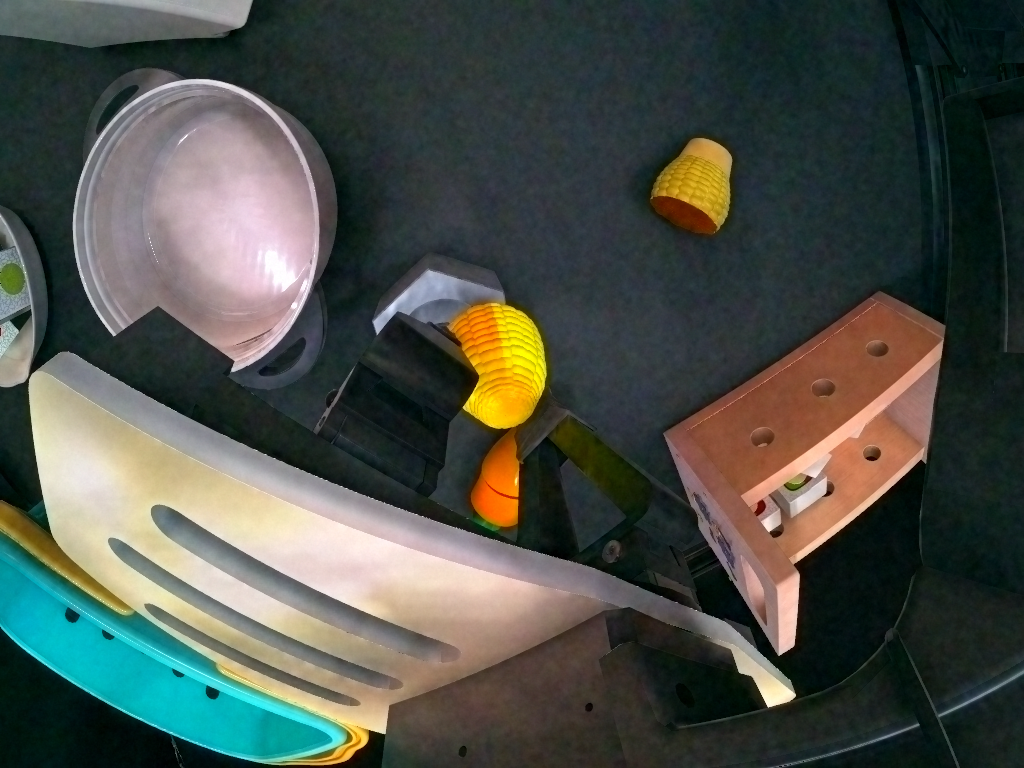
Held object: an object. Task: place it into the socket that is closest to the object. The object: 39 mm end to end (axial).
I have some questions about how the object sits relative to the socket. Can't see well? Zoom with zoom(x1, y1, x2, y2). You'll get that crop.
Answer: zoom(420, 160, 680, 420)
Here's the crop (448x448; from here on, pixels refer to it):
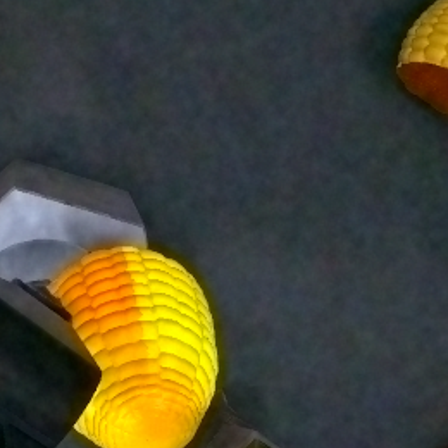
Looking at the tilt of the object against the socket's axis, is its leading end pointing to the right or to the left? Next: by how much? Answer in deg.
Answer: 0°
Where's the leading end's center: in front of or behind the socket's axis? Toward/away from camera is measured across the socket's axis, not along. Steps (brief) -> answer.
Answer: Leading end at (121, 315), socket at (44, 312)
Gap along the axis ≈ 21.4 mm
Pushed straight in, it lands at (111, 280)
Its miss has a component of 20.2 px toward the viewer
Scale that way ≈ 3.77 px/mm
Offset = 20.2 / 3.77 = 5.4 mm
Answer: In front
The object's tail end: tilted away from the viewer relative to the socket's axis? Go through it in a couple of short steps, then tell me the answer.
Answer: If it were straight, the object would be seen about 25° from end-on
It's seen about 35° from end-on
Its tail end leans 35 - 25 = 10° away from the viewer, so its leading end points toward the viewer
Answer: Yes
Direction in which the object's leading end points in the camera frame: [-0.18, -0.63, 0.75]
